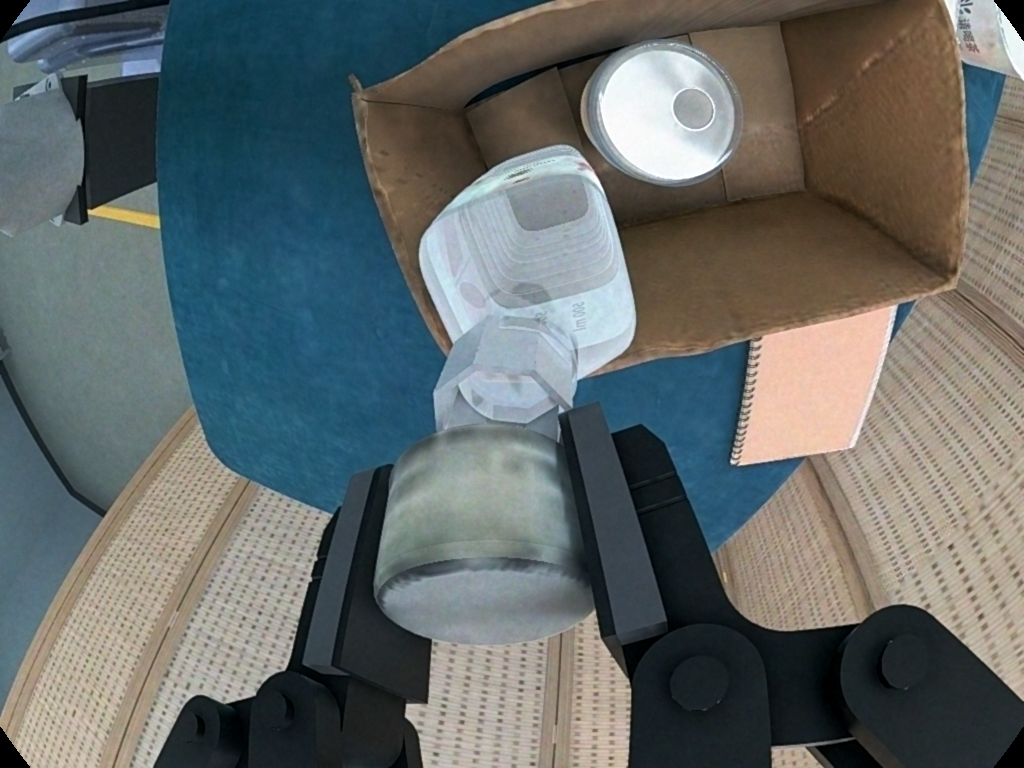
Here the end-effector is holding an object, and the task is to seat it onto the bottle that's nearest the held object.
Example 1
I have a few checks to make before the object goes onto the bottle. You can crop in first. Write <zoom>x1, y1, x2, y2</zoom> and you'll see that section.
<zoom>230, 230, 680, 680</zoom>
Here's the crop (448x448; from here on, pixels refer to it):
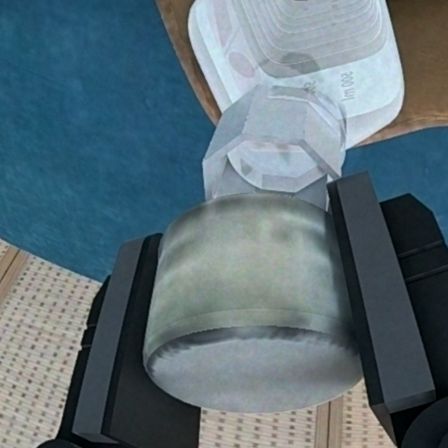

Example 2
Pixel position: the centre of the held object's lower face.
[255, 264]

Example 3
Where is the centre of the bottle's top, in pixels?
[269, 191]

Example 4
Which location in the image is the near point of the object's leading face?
[268, 191]

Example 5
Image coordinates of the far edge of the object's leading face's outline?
[247, 314]

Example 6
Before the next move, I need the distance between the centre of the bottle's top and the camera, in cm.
7.7 cm

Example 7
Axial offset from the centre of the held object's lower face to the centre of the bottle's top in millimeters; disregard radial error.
13.5 mm

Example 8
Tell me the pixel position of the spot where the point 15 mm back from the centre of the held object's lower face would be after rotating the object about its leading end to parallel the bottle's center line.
[241, 342]

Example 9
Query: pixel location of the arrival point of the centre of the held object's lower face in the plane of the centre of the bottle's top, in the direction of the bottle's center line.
[265, 208]

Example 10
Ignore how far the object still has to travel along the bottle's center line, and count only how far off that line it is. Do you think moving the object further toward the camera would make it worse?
No

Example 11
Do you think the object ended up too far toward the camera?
No

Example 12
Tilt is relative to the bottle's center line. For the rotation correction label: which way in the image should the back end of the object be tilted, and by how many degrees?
Left, 8°

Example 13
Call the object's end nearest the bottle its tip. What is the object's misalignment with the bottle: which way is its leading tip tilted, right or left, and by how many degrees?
Left, 8 degrees
